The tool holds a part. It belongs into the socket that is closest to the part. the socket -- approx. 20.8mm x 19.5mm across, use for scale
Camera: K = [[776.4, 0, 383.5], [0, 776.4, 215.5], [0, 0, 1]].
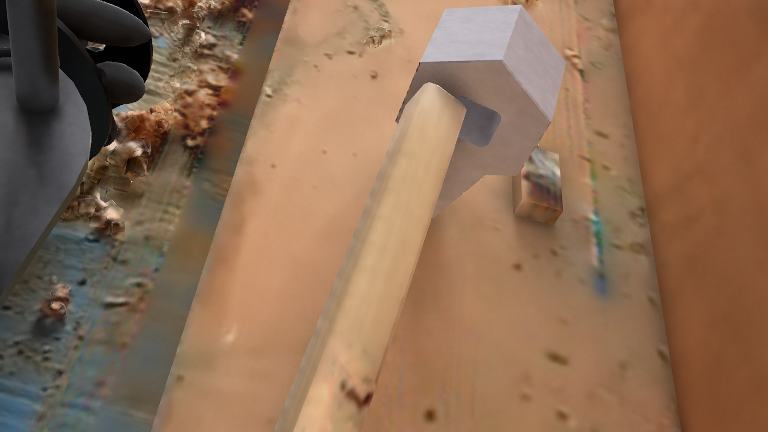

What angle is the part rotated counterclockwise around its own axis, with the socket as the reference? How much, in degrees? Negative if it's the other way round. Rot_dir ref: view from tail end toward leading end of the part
-16
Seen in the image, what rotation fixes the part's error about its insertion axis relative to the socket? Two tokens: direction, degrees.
anticlockwise 16
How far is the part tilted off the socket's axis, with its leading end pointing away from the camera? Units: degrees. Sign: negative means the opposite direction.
+4
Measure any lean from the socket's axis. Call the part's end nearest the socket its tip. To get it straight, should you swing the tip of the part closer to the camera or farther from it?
closer
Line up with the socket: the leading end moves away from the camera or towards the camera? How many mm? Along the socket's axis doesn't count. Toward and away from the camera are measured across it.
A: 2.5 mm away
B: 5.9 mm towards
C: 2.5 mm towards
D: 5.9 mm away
D
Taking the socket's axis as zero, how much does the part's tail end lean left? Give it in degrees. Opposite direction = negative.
-2
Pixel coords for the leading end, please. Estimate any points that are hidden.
(436, 105)
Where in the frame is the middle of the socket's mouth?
(470, 122)
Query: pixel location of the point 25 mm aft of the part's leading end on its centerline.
(423, 143)
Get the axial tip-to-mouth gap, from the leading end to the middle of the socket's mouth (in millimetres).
5.6
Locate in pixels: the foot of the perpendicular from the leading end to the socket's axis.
(467, 130)
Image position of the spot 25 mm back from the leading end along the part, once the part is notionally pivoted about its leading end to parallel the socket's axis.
(419, 146)
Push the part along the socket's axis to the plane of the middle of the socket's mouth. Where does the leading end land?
(440, 97)
